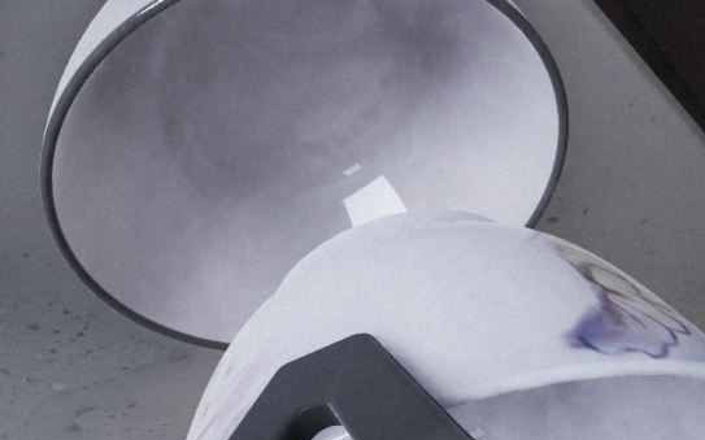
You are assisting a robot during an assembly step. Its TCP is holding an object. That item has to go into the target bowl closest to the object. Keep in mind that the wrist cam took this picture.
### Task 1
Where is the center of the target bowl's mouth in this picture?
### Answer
(323, 195)
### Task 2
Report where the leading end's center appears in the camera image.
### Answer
(401, 303)
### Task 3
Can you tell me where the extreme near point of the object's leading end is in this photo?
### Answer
(379, 215)
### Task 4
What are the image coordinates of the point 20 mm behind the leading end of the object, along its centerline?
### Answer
(425, 379)
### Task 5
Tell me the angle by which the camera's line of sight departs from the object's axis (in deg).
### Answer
53°
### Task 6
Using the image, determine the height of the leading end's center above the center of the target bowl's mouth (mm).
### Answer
19.0 mm
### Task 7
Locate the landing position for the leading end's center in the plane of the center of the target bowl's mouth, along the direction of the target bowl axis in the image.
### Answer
(382, 240)
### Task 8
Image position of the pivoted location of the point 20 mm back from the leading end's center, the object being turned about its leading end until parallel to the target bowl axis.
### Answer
(425, 379)
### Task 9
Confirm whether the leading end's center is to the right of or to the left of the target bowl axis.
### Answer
Right
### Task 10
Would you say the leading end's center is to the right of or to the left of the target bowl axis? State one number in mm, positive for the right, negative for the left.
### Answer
9.8
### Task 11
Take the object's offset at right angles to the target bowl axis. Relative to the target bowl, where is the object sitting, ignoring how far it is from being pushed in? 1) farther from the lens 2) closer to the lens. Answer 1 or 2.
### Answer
1
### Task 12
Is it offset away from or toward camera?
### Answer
Away
